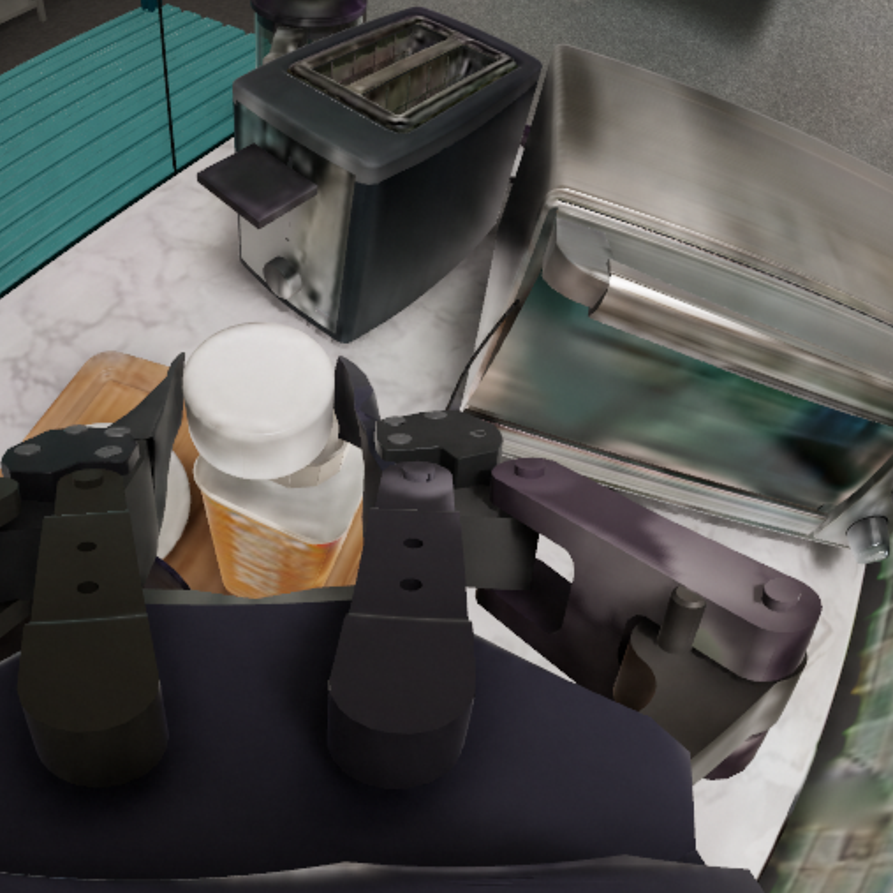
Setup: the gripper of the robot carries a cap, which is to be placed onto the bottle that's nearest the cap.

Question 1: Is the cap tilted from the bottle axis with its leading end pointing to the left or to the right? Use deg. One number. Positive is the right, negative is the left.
1
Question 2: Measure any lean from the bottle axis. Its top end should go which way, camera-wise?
Toward the camera.
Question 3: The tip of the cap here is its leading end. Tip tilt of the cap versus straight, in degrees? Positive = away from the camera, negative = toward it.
-7°
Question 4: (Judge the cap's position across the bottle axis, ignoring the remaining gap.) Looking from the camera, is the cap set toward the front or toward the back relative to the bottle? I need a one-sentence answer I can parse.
It is set toward the front.
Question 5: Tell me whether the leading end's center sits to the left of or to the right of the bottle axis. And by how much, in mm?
Left, 12 mm
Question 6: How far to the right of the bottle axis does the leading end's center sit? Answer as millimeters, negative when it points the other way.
-12
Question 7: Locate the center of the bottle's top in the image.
(300, 419)
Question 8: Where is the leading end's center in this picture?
(260, 420)
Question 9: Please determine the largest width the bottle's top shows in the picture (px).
109 px
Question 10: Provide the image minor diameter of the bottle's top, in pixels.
94 px
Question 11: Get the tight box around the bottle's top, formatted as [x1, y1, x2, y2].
[246, 374, 354, 468]
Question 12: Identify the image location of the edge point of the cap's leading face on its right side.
(333, 422)
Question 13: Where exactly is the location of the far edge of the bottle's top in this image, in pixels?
(302, 373)
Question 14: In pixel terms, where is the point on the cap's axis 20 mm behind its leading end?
(259, 376)
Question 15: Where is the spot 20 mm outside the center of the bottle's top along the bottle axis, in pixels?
(303, 388)
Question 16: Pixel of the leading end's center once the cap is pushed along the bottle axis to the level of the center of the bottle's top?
(260, 453)
